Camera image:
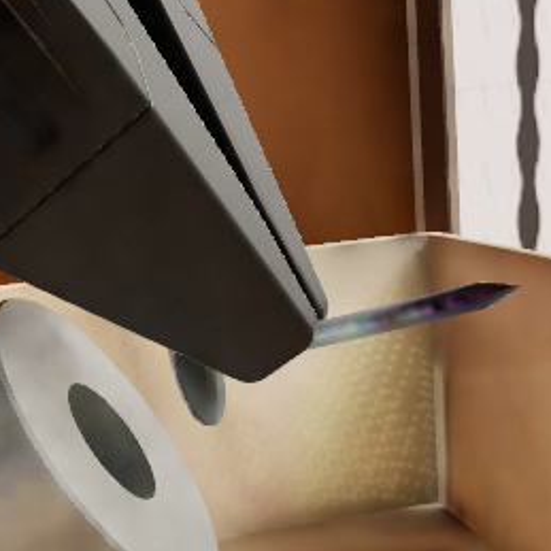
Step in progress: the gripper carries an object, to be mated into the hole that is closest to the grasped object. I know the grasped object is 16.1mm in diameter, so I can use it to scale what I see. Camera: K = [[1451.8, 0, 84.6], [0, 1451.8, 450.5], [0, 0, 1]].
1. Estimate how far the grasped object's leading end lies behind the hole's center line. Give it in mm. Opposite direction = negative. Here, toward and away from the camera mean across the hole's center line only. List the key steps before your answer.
Leading end at (186, 364), hole at (112, 440)
Gap along the axis ≈ 12.5 mm
Pushed straight in, it lands at (107, 421)
Its miss has a component of 7.0 px away from the viewer
Scale that way ≈ 2.52 px/mm
Offset = 7.0 / 2.52 = 2.8 mm
So: 2.8
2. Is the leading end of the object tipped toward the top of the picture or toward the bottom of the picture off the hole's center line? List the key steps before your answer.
Leading end at (186, 364)
30 mm back along its center line: (426, 304)
If it were straight, that would be at (391, 216)
The difference has a component of 91.8 px toward the bottom of the picture
At about 8.72 px/mm, that's 91.8 / 8.72 = 10.5 mm
Its rear end leans asin(10.5 / 30) = 20° that way, so its leading end points toward the top of the picture
So: Up
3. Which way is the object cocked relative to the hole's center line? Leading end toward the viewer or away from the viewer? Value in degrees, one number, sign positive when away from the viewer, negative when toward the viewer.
7
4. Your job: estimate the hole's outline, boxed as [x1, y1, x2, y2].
[67, 382, 155, 499]
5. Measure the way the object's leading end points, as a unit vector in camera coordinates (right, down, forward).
[-0.88, 0.20, 0.42]
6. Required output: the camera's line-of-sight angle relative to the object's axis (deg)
70 deg
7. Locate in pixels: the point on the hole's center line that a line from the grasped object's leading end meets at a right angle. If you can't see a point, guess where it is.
(192, 383)
